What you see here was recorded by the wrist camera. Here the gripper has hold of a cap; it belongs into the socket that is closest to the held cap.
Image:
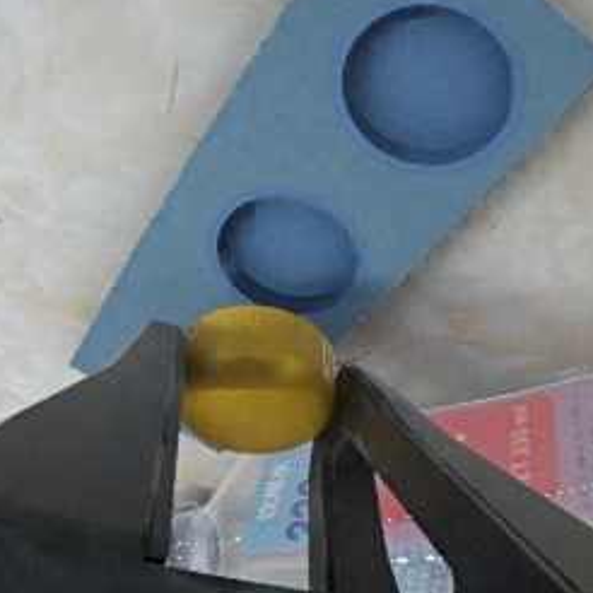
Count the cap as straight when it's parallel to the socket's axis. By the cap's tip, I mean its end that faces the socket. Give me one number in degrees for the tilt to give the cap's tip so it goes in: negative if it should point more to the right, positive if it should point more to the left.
-11°
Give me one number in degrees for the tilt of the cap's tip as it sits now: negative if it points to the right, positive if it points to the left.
+11°
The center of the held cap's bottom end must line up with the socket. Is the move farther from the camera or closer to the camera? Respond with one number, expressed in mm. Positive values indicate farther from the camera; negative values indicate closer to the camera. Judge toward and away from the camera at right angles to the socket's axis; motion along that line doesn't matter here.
-2
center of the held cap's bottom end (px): (255,364)
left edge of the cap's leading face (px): (176,347)
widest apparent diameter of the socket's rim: 144 px
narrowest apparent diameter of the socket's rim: 114 px
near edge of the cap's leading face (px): (275,307)
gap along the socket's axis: 31 mm
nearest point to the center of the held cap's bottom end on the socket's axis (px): (251,355)
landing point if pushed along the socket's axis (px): (289,267)
